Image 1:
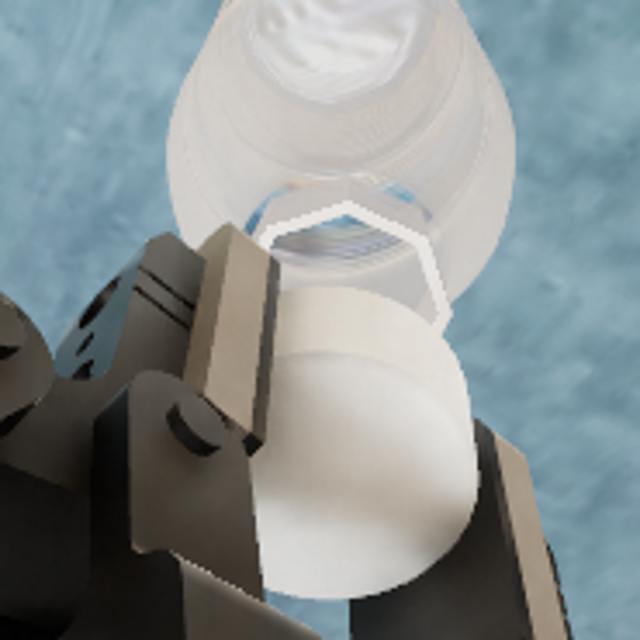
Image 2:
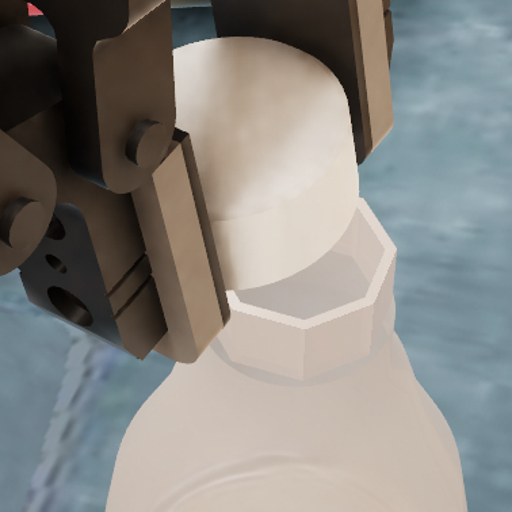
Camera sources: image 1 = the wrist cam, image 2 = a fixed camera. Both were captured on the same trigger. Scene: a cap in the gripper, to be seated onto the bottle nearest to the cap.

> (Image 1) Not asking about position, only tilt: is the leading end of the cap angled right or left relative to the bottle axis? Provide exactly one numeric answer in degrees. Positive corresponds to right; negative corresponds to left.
1
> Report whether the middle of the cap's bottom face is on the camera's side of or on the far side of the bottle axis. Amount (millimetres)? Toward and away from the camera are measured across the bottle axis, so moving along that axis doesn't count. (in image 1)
7.8 mm to the far side
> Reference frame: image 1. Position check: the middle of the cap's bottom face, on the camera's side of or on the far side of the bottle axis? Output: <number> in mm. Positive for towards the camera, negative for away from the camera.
-7.8
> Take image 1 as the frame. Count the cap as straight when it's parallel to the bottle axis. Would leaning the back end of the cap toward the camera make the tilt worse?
No
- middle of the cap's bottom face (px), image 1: (325, 409)
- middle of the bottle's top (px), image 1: (340, 307)
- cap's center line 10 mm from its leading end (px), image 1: (324, 463)
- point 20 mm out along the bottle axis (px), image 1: (341, 379)
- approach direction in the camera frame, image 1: [0.08, -0.33, 0.94]
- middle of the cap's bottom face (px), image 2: (238, 195)
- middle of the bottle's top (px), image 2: (299, 252)
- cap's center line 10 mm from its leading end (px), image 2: (227, 141)
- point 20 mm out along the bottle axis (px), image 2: (304, 147)
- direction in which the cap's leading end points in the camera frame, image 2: [0.01, 0.70, 0.72]
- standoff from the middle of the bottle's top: 10.4 mm
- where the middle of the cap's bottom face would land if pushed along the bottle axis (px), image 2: (237, 248)
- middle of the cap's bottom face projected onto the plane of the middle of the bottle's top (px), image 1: (326, 370)
